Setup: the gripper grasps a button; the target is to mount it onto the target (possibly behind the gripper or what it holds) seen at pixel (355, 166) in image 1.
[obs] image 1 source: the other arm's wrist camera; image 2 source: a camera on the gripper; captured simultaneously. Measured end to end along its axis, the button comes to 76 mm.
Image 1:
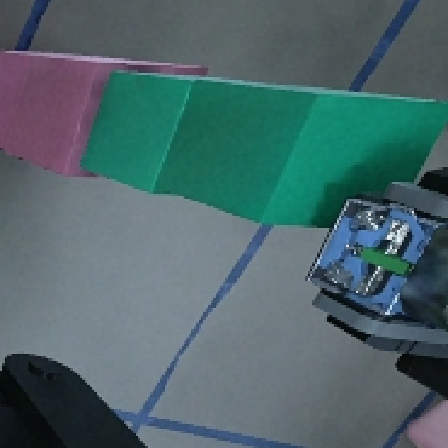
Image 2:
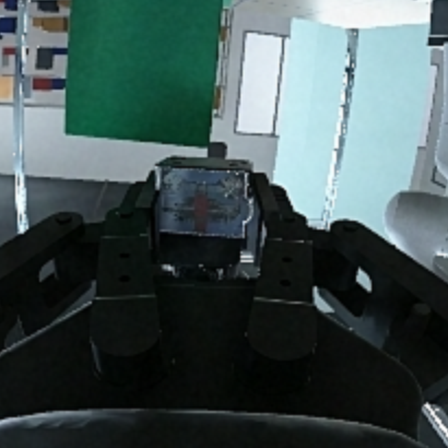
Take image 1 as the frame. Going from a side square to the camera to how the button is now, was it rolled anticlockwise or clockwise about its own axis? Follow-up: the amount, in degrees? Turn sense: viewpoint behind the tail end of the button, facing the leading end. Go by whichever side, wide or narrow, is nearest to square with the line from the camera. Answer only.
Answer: Anticlockwise, 20°
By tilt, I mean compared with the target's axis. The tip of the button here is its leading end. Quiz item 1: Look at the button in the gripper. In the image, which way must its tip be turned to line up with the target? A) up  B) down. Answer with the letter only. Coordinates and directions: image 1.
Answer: B
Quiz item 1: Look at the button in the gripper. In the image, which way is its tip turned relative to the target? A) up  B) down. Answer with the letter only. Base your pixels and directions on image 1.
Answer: A
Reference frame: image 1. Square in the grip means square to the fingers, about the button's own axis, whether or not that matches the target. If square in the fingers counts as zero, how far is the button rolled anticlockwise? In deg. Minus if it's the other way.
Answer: 7
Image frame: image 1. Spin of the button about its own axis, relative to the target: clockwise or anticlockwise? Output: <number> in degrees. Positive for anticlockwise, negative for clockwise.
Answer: 6
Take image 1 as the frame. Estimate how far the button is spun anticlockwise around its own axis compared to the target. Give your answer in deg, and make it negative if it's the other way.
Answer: 6
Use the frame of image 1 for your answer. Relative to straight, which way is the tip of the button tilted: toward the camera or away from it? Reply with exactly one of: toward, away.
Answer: toward
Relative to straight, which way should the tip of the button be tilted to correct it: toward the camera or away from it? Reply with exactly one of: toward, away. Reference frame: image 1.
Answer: away
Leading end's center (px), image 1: (356, 237)
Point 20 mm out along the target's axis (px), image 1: (425, 181)
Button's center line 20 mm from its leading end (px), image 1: (431, 262)
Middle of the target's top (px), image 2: (147, 128)
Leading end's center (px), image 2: (206, 161)
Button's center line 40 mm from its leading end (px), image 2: (202, 261)
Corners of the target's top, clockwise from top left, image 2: (62, 135), (105, 114), (212, 124), (209, 149)
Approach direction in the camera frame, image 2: [0.09, -0.97, -0.24]
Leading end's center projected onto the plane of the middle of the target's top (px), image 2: (209, 134)
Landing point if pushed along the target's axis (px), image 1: (324, 226)
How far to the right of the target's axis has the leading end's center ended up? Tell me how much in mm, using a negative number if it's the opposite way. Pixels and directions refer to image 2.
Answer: 23
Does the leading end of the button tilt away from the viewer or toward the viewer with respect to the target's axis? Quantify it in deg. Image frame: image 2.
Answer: Away, 7°
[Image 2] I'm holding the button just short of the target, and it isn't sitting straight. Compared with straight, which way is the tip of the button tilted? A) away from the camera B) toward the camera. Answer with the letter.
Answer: A
